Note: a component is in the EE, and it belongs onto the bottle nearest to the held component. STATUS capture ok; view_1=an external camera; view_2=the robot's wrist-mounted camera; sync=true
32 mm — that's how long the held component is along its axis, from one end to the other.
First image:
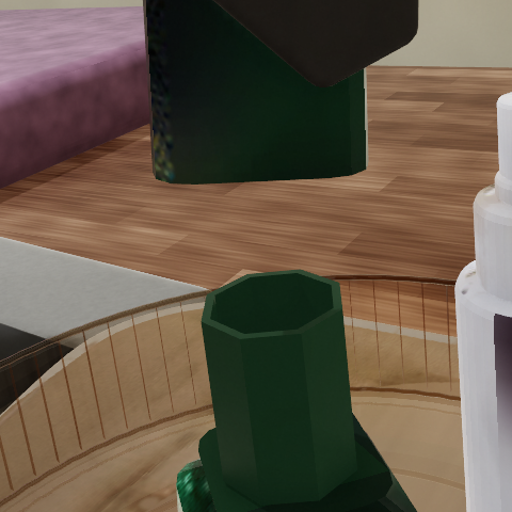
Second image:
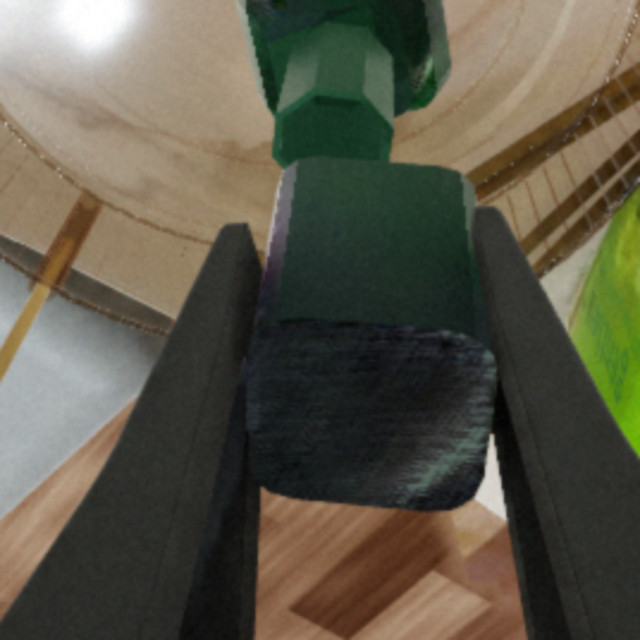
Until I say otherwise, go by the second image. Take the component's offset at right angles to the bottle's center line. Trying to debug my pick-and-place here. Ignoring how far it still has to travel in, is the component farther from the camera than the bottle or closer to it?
Closer
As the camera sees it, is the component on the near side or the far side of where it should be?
the near side
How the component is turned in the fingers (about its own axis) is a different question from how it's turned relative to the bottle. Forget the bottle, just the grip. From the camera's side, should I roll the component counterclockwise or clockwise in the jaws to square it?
counterclockwise
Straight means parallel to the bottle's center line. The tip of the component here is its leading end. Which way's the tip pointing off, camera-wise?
Away from the camera.
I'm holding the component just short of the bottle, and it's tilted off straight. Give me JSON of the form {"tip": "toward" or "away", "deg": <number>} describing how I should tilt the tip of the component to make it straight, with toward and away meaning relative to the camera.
{"tip": "toward", "deg": 4}
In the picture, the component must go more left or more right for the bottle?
More left
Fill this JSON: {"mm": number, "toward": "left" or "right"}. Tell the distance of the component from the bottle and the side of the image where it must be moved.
{"mm": 8, "toward": "left"}
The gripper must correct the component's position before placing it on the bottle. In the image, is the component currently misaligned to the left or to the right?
To the right
